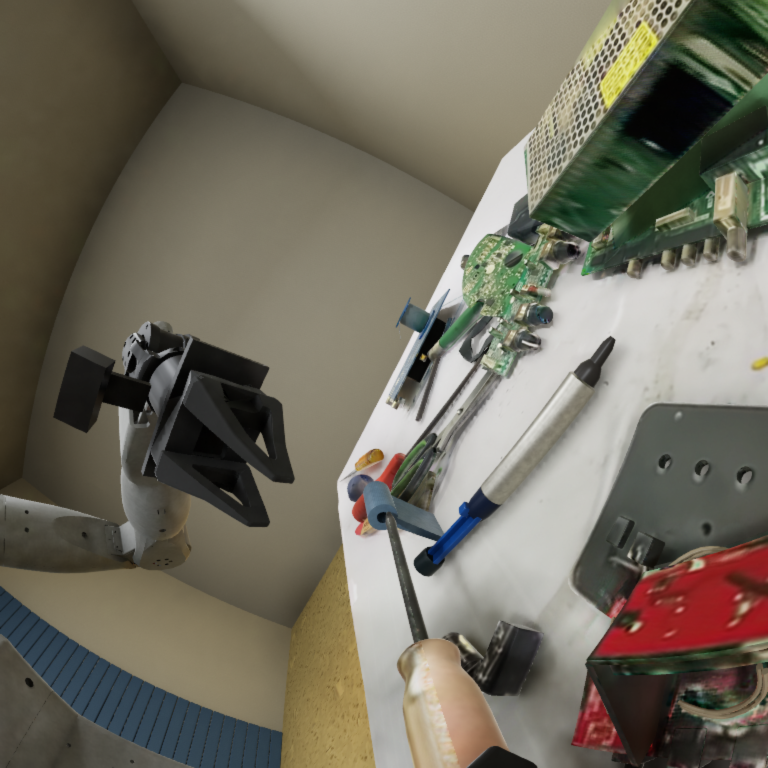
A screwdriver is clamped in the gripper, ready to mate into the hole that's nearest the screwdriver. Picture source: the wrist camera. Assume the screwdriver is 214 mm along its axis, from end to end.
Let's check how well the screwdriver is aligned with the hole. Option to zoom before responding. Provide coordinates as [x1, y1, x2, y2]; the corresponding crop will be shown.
[330, 440, 430, 540]
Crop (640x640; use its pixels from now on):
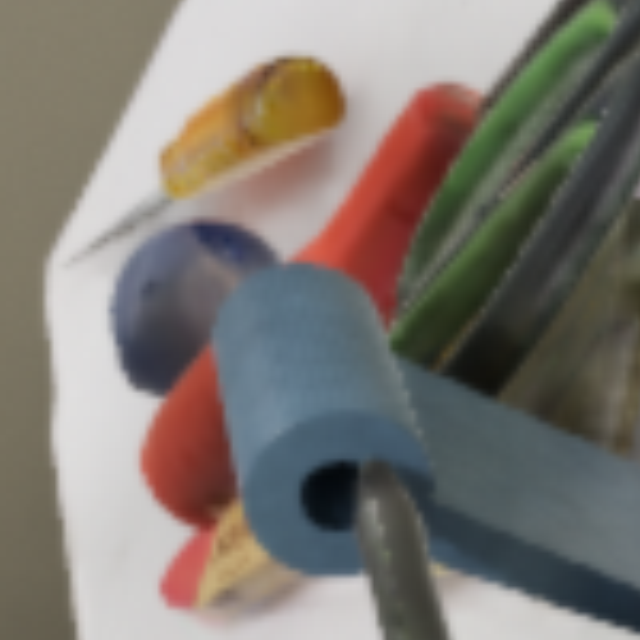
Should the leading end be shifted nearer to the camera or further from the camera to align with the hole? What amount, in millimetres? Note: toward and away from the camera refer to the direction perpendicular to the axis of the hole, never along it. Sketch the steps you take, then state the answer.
Leading end at [374, 471], hole at [339, 496]
Gap along the axis ≈ 0.4 mm
Pushed straight in, it lands at [373, 469]
Its miss has a component of 16.7 px nearer to the camera
Scale that way ≈ 8.56 px/mm
Offset = 16.7 / 8.56 = 2.0 mm
Final answer: 2.0 mm further
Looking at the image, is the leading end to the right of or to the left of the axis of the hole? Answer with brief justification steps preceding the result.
Leading end at [374, 471], hole at [339, 496]
Gap along the axis ≈ 0.4 mm
Pushed straight in, it lands at [373, 469]
Its miss has a component of 40.0 px to the right
Scale that way ≈ 9.89 px/mm
Offset = 40.0 / 9.89 = 4.0 mm
Final answer: right
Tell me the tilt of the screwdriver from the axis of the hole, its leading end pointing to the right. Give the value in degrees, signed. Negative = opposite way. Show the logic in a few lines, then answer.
Leading end at [374, 471]
20 mm back along its center line: [401, 563]
If it were straight, that would be at [403, 565]
The difference has a component of 1.8 px to the left
At about 10.7 px/mm, that's 1.8 / 10.7 = 0.2 mm
Its tail end leans asin(0.2 / 20) = 1° that way, so its leading end points to the right
Final answer: +1
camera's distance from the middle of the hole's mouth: 25.4 cm
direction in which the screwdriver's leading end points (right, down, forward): [-0.11, -0.12, 0.99]
